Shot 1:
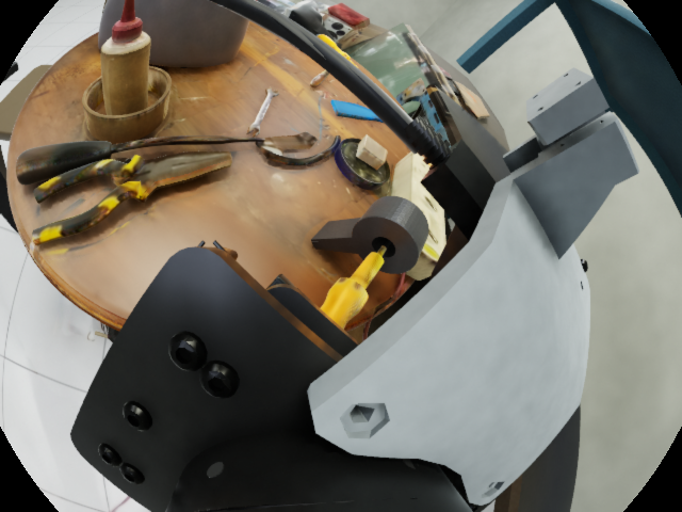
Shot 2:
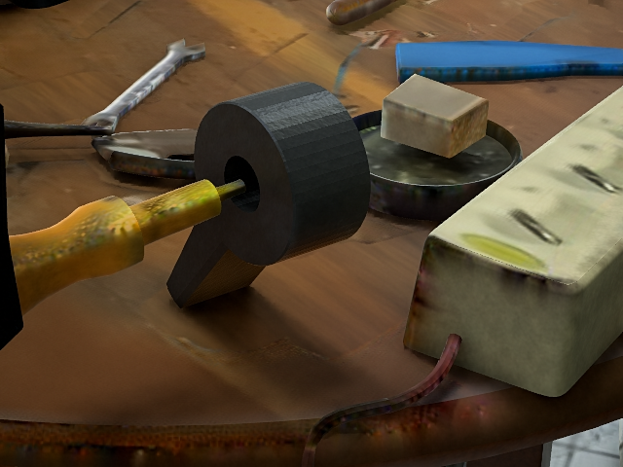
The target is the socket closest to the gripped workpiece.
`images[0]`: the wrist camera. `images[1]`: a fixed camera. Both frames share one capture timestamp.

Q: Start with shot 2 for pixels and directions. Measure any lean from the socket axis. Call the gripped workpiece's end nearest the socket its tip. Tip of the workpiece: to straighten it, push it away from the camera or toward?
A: Away

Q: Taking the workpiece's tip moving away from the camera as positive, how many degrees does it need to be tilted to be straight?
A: 4°

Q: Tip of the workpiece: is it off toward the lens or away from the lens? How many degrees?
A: Toward the lens, 4°

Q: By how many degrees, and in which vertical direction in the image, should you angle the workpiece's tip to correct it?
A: 3° down

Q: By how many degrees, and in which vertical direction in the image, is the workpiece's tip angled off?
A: 3° up

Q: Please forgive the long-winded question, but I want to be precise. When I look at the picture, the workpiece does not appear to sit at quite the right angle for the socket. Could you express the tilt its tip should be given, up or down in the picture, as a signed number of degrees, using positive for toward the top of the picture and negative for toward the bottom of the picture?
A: -3°
